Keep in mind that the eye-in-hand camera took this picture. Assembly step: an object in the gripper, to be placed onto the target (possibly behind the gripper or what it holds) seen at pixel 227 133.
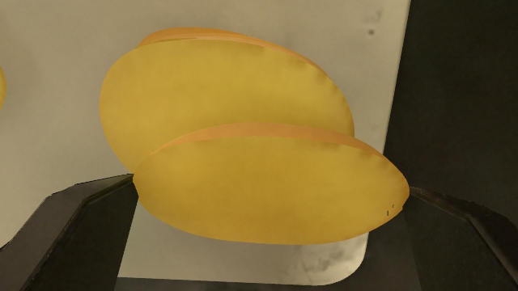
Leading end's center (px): (271, 181)
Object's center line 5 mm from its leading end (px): (271, 198)
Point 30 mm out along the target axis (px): (213, 191)
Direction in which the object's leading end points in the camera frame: [0.02, -0.78, 0.62]
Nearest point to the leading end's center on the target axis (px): (221, 155)
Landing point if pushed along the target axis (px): (271, 157)
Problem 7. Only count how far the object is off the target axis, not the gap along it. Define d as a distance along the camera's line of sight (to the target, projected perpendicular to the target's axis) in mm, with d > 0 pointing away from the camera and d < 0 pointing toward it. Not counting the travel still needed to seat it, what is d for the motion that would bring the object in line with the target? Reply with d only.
-6.1
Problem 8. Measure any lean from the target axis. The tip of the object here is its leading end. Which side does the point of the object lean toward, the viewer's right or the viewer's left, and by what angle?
The viewer's left, 3°
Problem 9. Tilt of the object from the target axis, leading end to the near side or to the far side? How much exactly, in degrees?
Near side, 25 degrees
